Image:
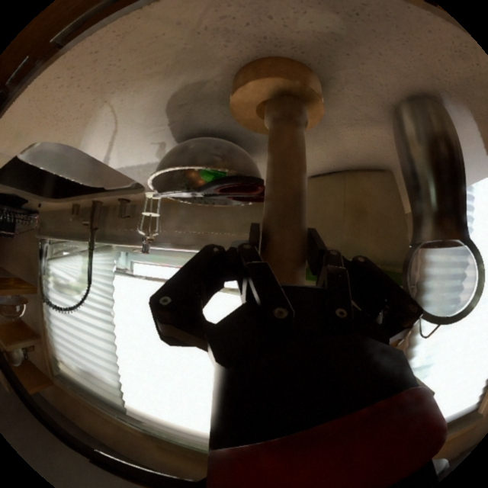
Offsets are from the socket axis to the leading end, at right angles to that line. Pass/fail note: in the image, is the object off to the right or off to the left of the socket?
Off to the right
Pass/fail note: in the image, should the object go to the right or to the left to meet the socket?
To the left
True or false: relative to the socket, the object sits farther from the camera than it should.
False
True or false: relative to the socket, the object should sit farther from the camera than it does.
True
